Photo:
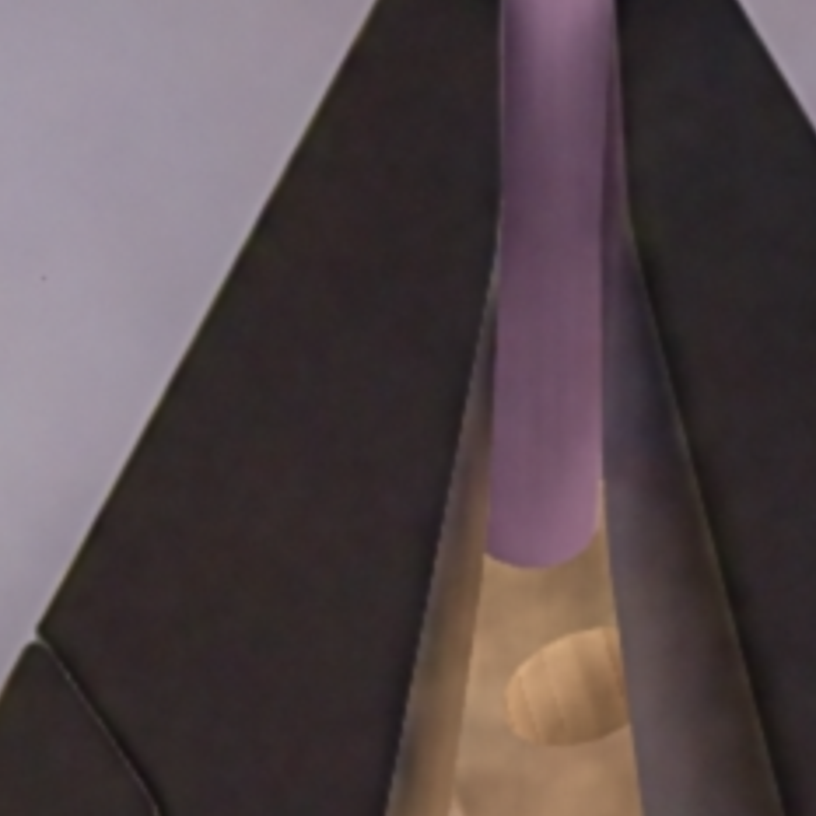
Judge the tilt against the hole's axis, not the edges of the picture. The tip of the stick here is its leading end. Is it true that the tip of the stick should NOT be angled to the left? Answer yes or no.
yes
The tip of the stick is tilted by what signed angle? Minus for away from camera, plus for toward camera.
-12°
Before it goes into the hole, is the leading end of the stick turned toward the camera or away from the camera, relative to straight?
away
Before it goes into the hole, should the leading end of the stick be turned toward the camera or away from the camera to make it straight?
toward
